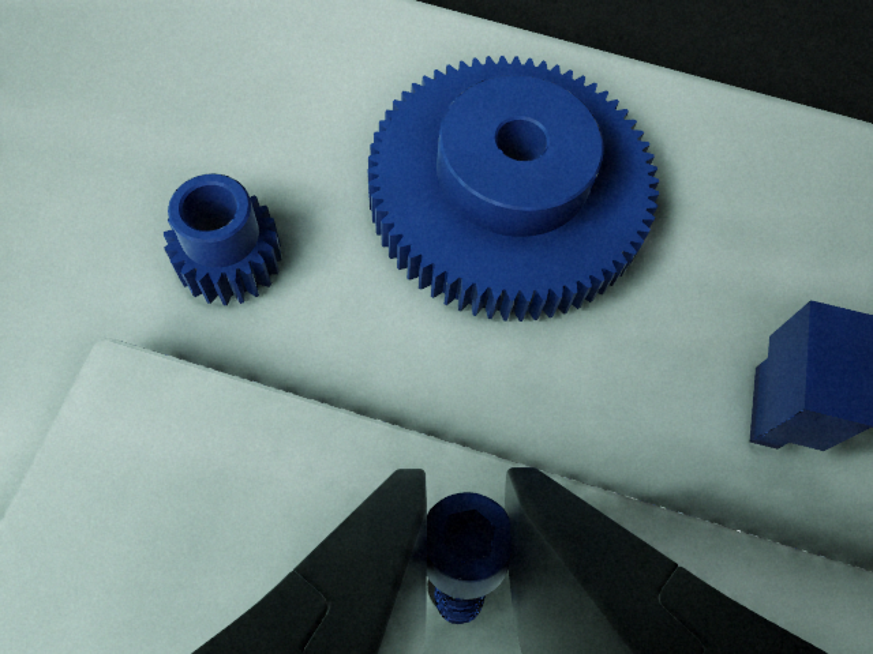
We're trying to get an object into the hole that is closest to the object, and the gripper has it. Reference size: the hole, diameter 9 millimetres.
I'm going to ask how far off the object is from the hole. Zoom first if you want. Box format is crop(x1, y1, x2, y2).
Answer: crop(370, 474, 550, 654)
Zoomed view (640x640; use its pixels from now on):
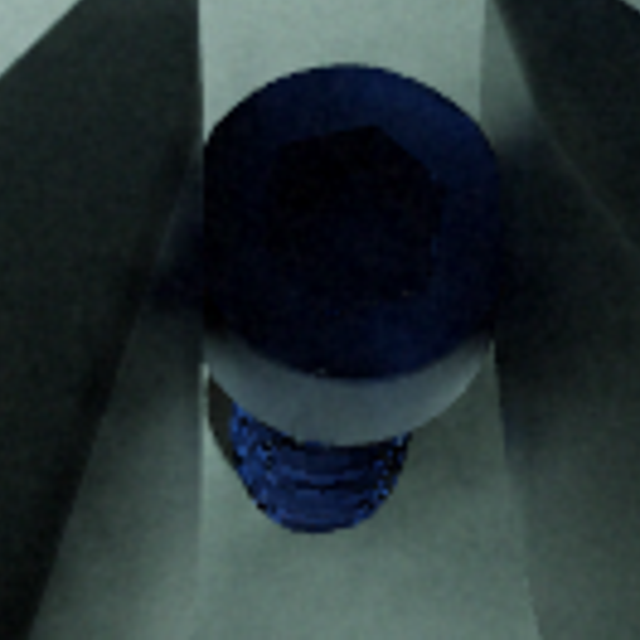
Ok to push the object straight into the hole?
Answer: No. Swing the object's tail end 12 degrees down in the image, pivoting on its bottom. Move the object 2.3 mm up in the image. Then guide it straight in.
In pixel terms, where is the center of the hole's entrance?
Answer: [304, 394]
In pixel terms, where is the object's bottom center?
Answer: [317, 443]
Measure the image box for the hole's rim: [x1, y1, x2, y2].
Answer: [207, 293, 401, 498]
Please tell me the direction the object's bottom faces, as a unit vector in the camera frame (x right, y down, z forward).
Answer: [-0.02, 0.59, 0.81]
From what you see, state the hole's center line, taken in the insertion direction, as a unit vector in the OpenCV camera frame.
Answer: [-0.06, 0.40, 0.91]
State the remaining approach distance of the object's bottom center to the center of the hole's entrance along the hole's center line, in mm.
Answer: Unclear from nearly end-on: probably 0 to 4 mm. A side view would help.
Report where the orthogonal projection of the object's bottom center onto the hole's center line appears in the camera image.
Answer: [309, 389]
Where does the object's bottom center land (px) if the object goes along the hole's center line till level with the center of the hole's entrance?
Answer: [312, 447]
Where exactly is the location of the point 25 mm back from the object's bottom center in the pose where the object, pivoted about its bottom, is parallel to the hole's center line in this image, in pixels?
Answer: [373, 388]
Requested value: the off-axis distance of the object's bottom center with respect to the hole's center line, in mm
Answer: 2.4 mm
